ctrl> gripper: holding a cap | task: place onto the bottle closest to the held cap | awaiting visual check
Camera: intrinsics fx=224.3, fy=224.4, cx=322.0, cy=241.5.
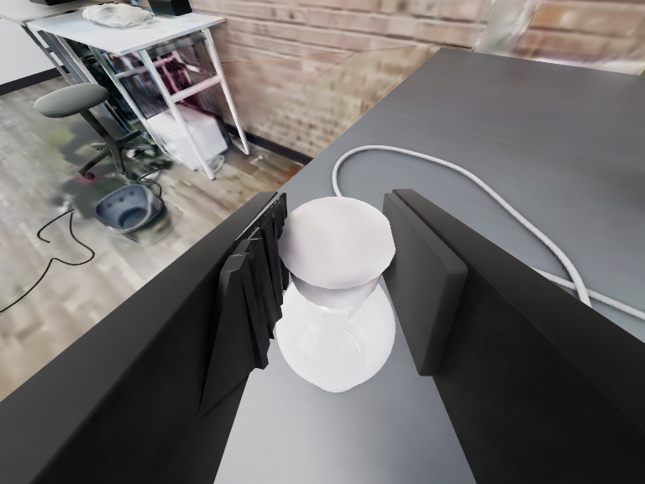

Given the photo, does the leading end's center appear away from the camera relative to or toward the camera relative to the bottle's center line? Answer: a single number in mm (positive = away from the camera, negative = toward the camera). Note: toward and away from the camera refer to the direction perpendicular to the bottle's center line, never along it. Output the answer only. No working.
-0.4

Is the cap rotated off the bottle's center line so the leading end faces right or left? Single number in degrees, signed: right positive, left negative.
-1

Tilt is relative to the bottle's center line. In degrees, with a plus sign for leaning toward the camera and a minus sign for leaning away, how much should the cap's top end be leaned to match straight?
+4°

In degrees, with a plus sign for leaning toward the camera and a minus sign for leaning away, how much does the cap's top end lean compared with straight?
-4°
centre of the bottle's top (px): (334, 282)
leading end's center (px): (335, 265)
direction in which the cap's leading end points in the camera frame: [0.03, 0.62, 0.79]
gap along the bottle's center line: 15.5 mm
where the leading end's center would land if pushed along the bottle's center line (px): (335, 283)
